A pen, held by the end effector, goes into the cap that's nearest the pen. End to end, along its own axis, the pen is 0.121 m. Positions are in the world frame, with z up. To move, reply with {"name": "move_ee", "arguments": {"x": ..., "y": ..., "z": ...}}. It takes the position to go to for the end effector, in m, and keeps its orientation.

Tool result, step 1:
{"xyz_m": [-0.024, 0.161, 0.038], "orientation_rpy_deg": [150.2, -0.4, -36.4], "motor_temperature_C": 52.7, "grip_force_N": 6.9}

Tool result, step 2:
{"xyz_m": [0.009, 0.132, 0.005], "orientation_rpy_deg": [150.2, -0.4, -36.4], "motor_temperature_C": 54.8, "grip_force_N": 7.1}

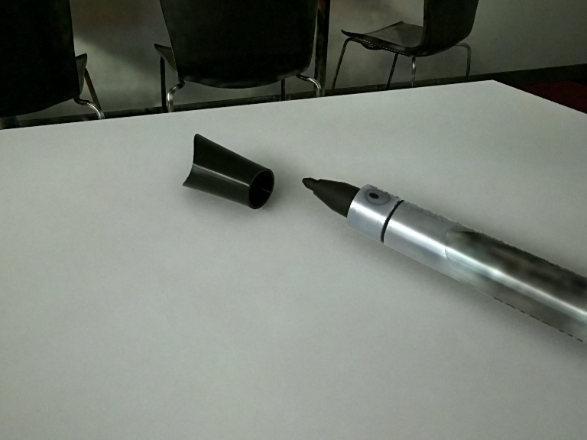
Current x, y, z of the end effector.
[0.009, 0.132, 0.005]
